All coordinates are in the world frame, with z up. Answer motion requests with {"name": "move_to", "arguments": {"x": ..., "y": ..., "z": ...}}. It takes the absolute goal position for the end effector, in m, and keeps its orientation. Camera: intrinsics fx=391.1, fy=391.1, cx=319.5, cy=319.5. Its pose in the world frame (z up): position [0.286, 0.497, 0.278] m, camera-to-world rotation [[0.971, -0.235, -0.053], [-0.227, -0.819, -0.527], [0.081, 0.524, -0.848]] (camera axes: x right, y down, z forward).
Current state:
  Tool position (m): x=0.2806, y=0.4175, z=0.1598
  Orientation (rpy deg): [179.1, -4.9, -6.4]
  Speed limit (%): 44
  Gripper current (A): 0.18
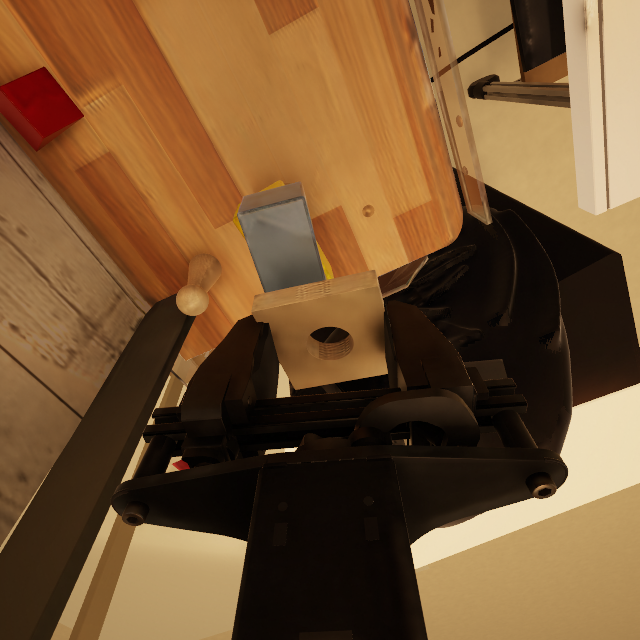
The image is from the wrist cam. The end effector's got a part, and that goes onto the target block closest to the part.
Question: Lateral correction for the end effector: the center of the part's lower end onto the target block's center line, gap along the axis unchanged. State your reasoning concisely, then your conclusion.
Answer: Now at x=0.2806, y=0.4175, z=0.1598
Move by x=-0.0127, y=0.0091, z=0.0000
x: 0.2806 - 0.0127 = 0.2679
y: 0.4175 + 0.0091 = 0.4266
z: 0.1598 + 0.0000 = 0.1598
Answer: {"name": "move_to", "arguments": {"x": 0.2679, "y": 0.4266, "z": 0.1598}}
